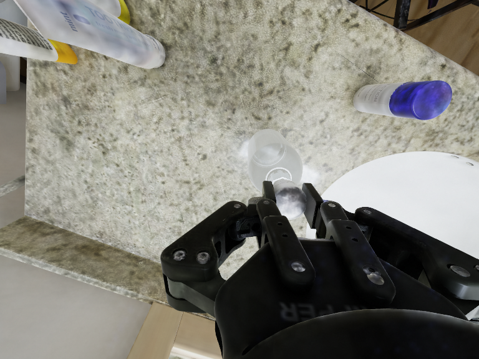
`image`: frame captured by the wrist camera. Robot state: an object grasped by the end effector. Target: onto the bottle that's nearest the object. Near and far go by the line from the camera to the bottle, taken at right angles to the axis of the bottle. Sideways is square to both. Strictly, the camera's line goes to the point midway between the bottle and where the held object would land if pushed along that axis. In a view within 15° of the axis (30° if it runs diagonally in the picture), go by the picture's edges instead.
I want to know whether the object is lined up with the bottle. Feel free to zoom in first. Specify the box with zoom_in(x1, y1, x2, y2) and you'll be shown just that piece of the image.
zoom_in(230, 140, 330, 240)
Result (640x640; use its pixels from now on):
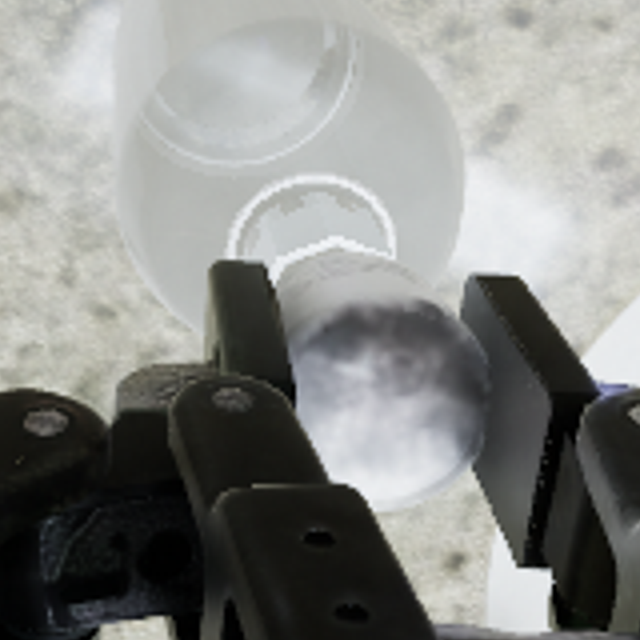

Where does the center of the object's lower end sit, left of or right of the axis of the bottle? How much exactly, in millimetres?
0.2 mm right

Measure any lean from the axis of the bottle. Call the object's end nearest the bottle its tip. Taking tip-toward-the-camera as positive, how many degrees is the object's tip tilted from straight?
-8 degrees

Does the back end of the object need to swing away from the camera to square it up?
Yes
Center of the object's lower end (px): (349, 352)
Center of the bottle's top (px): (331, 309)
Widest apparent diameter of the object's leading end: 211 px
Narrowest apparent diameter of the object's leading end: 196 px
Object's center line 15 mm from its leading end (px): (368, 390)
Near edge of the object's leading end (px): (313, 258)
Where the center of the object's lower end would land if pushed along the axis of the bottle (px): (333, 310)
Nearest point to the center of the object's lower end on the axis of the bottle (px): (347, 351)
